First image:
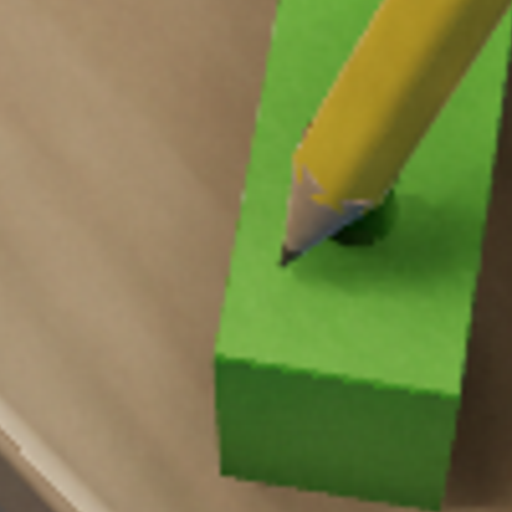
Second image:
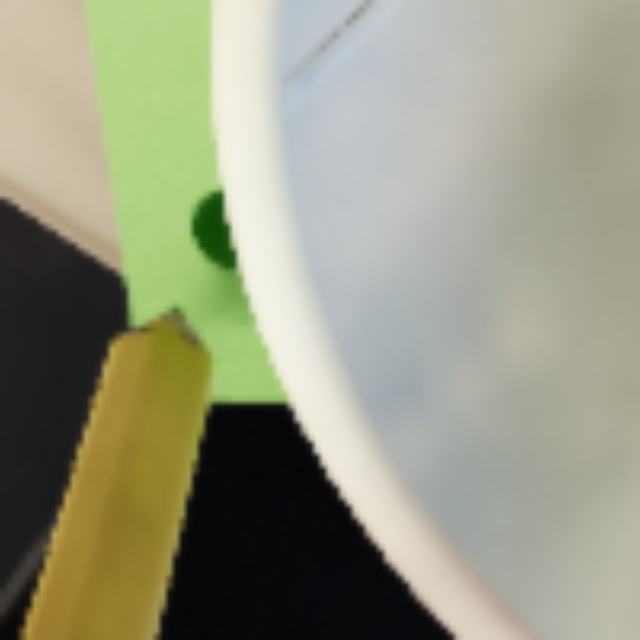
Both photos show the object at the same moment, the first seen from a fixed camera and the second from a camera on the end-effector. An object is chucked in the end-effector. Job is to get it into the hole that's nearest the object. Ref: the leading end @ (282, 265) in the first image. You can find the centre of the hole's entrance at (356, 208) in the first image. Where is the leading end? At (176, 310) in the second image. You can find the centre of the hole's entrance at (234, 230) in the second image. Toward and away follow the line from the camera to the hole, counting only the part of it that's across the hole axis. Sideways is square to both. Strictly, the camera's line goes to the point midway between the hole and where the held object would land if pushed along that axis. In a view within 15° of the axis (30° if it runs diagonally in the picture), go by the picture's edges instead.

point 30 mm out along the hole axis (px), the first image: (367, 42)
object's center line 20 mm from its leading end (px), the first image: (361, 138)
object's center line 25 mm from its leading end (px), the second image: (149, 414)
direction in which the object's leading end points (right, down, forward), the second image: [0.16, -0.29, 0.94]
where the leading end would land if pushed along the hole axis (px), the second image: (180, 304)
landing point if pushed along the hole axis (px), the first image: (282, 269)
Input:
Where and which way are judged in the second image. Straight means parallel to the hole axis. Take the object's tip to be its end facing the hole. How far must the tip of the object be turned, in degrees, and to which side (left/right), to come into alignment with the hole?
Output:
6 degrees, right
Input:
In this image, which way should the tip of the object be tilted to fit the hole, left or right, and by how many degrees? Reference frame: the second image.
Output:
Right, 6 degrees
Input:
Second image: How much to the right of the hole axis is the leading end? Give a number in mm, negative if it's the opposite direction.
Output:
0
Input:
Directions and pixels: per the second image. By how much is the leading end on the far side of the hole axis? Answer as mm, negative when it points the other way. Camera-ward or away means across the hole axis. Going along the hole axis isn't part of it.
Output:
7
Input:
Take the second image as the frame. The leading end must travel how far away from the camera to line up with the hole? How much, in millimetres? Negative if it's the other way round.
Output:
-7
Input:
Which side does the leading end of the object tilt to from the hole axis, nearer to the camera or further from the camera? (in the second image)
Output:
further
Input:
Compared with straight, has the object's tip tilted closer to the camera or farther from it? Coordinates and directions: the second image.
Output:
Farther from the camera.
